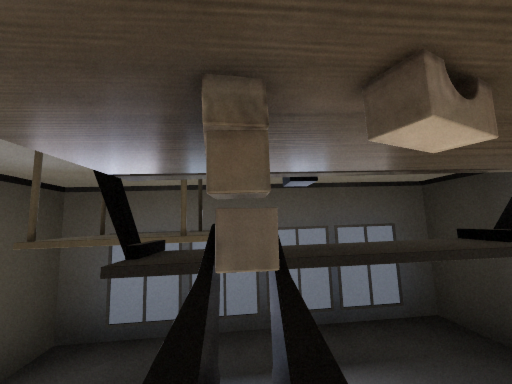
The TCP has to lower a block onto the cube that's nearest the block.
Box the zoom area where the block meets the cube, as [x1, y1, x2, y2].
[190, 130, 330, 270]
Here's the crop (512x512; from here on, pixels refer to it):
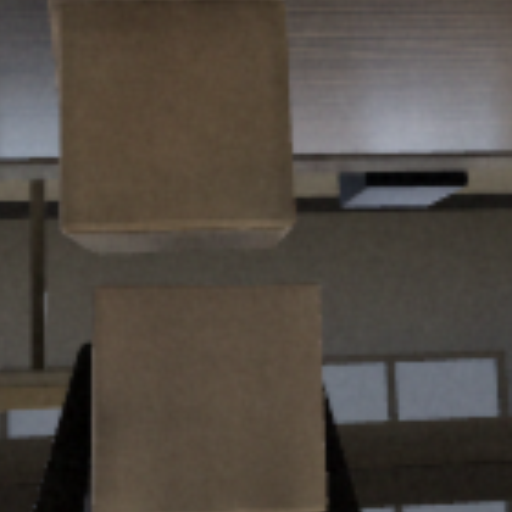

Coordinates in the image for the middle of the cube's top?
(181, 243)

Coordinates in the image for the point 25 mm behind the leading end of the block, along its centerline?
(199, 469)

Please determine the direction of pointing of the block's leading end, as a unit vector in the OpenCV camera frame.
[-0.01, -0.99, 0.13]

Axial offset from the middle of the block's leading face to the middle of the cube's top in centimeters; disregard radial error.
0.64 cm

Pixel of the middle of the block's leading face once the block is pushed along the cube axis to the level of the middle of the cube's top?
(197, 246)

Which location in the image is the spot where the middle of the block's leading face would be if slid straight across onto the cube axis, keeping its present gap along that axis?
(182, 288)

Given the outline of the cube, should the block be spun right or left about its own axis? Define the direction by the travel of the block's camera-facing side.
left

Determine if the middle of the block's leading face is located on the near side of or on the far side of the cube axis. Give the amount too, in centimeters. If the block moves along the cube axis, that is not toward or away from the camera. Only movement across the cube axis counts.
Can't tell exactly from this view: probably between 0.40 cm to the near side and 1.50 cm to the far side. A closer look or another angle would help.

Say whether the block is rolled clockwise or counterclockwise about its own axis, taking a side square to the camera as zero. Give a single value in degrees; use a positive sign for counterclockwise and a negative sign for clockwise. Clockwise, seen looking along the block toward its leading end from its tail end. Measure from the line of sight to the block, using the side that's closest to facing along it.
-5
